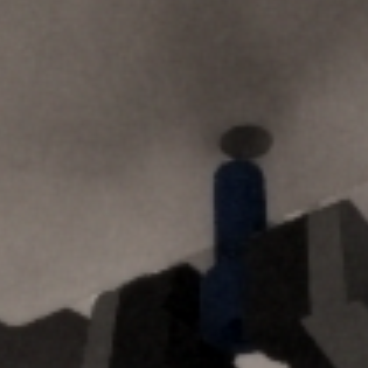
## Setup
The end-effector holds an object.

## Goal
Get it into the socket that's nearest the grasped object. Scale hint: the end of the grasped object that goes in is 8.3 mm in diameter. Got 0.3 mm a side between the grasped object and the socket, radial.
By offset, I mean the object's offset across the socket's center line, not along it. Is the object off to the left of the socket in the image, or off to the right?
It's off to the left.

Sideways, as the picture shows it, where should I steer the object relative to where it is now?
Further right

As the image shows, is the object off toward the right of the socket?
No

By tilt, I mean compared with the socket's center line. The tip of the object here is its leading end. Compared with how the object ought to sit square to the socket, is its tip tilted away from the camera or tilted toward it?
Away from the camera
